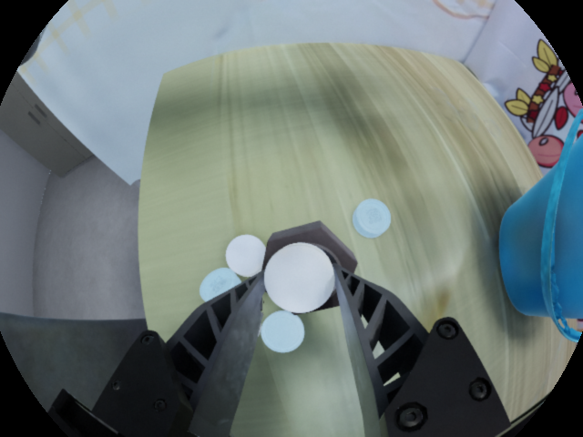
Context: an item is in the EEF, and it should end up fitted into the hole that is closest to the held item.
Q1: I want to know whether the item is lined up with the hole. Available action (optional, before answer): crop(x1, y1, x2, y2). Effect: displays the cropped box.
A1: crop(220, 190, 370, 340)
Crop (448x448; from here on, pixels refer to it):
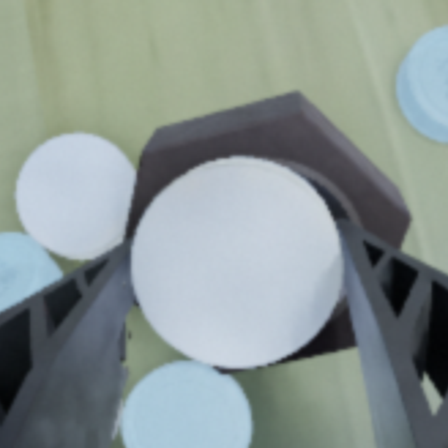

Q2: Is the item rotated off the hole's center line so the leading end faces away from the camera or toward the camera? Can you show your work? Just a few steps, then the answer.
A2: If it were straight, the item would be seen about 28° from end-on
It's seen about 13° from end-on
Its back end leans 28 - 13 = 15° toward the camera, so its leading end points away from the camera
=> away

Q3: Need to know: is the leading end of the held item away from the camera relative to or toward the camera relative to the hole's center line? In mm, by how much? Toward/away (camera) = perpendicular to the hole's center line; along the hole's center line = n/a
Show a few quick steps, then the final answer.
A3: Leading end at [241, 253], hole at [258, 258]
Gap along the axis ≈ 5.0 mm
Pushed straight in, it lands at [242, 240]
Its miss has a component of 16.3 px toward the camera
Scale that way ≈ 5.07 px/mm
Offset = 16.3 / 5.07 = 3.2 mm
=> toward, 3.2 mm

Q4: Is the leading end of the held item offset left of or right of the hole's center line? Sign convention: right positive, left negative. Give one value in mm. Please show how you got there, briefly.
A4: Leading end at [241, 253], hole at [258, 258]
Gap along the axis ≈ 5.0 mm
Pushed straight in, it lands at [242, 240]
Its miss has a component of 17.3 px left
Scale that way ≈ 5.75 px/mm
Offset = 17.3 / 5.75 = 3.0 mm
=> -3.0

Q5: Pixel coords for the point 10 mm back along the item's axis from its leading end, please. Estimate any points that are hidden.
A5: [235, 267]

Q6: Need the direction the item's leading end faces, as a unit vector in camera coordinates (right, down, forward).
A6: [0.12, 0.04, 0.99]

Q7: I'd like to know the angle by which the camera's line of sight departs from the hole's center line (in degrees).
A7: 28°

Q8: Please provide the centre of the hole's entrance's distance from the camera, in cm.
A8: 11.4 cm

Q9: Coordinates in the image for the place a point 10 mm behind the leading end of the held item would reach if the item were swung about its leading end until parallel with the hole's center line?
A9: [237, 283]

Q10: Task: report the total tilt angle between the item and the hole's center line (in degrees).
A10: 15°
